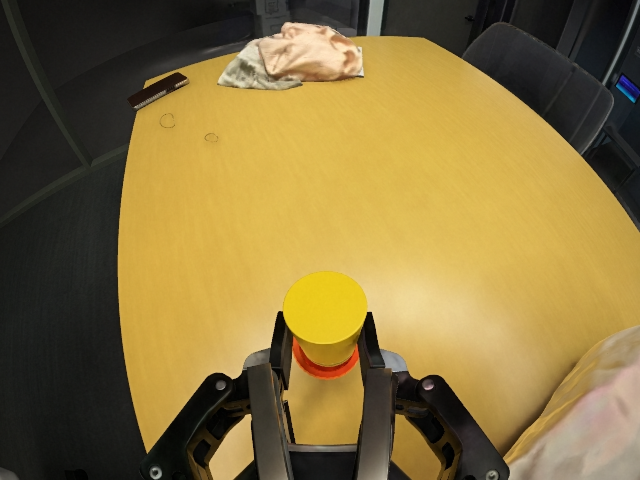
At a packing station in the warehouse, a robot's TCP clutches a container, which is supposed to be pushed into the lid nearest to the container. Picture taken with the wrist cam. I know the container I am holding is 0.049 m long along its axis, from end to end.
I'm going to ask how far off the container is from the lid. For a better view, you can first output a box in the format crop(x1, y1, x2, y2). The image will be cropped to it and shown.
crop(250, 290, 380, 420)
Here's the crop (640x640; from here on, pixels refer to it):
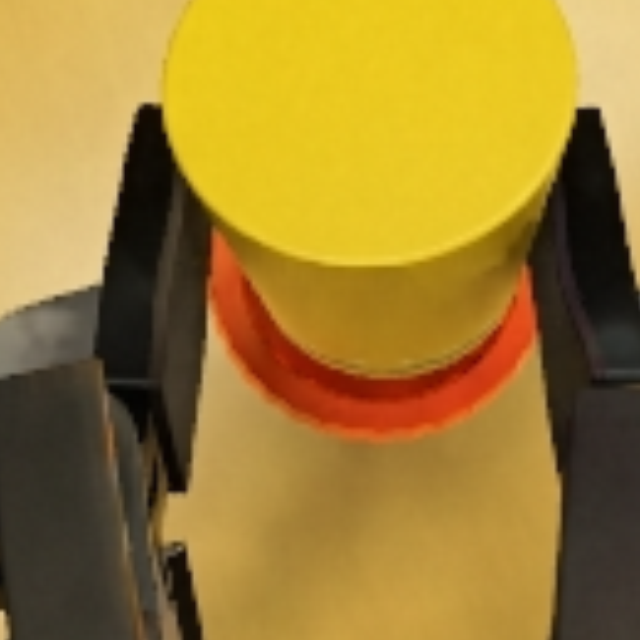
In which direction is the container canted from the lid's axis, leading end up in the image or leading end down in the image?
down
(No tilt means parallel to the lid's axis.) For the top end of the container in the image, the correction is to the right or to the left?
right
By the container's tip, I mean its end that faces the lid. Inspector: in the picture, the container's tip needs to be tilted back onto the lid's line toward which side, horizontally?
Left
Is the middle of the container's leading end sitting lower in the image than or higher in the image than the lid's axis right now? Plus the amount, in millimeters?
lower, 1.5 mm
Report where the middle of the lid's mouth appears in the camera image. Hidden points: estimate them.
(380, 265)
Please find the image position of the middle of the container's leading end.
(389, 254)
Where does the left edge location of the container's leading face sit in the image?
(256, 258)
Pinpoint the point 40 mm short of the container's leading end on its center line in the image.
(372, 113)
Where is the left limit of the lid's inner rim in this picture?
(241, 264)
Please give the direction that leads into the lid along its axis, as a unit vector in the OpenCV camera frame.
[-0.01, 0.53, 0.85]
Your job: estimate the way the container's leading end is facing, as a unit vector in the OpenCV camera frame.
[0.07, 0.68, 0.73]
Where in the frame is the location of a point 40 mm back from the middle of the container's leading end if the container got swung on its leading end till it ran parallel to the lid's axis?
(406, 180)
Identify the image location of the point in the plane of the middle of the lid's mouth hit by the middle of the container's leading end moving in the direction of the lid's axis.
(384, 275)
